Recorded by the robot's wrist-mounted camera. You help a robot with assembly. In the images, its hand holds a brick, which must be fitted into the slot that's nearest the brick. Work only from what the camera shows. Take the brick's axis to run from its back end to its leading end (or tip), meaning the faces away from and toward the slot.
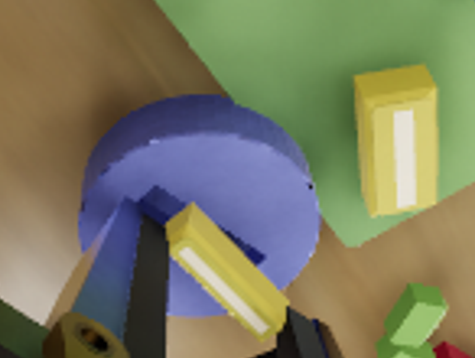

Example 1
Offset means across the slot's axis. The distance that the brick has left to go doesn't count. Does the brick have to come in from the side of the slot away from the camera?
Yes

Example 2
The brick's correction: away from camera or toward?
Toward the camera.

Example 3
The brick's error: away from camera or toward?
Away from the camera.

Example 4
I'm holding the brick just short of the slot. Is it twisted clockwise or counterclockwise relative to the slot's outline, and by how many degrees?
Clockwise, 6 degrees.

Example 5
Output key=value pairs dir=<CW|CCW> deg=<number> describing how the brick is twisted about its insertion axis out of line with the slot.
dir=CW deg=6

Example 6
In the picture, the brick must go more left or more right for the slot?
More left

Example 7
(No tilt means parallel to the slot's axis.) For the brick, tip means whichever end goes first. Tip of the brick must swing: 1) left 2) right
1

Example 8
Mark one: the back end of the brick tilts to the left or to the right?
left

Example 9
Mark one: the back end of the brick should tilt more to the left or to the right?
right

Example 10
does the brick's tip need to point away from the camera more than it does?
no

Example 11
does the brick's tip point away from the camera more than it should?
yes

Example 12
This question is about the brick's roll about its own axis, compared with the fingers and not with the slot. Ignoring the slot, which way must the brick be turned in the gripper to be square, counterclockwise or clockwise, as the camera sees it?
It must be turned counterclockwise in the gripper.

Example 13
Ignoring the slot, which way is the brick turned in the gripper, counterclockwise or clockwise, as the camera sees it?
It's turned clockwise in the gripper.

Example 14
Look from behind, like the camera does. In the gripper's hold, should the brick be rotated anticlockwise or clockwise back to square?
It should be rotated anticlockwise by 13 degrees.
